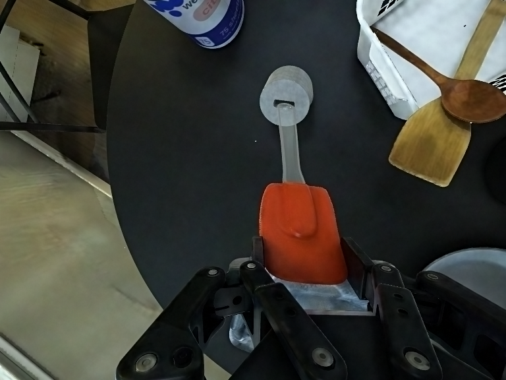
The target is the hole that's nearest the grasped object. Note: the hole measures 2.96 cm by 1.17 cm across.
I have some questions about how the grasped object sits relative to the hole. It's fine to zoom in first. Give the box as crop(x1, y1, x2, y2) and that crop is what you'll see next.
crop(240, 60, 340, 160)
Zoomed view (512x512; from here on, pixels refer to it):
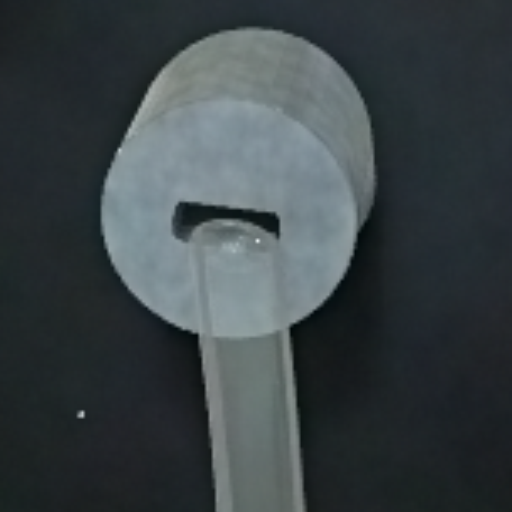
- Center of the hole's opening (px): (225, 227)
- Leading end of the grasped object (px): (229, 226)
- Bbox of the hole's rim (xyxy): [171, 201, 280, 252]
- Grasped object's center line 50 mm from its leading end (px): (241, 315)
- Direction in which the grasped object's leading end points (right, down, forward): [0.04, -0.69, 0.73]
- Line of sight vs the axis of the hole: 29°
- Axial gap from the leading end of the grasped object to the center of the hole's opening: 0.003 m
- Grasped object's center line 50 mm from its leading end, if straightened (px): (195, 330)
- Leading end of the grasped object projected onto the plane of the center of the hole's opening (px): (231, 220)

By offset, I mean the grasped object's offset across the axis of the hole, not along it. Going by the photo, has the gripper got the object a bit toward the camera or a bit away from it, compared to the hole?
A bit toward the camera, 2 mm.

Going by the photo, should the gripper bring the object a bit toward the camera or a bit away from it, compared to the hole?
A bit away from the camera, 2 mm.

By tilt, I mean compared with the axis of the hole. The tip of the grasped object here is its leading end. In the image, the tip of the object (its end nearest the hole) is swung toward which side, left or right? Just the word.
left

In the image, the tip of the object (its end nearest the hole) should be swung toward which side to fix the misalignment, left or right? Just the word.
right

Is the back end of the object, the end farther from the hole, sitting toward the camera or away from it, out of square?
Toward the camera

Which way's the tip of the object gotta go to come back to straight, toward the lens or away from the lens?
Toward
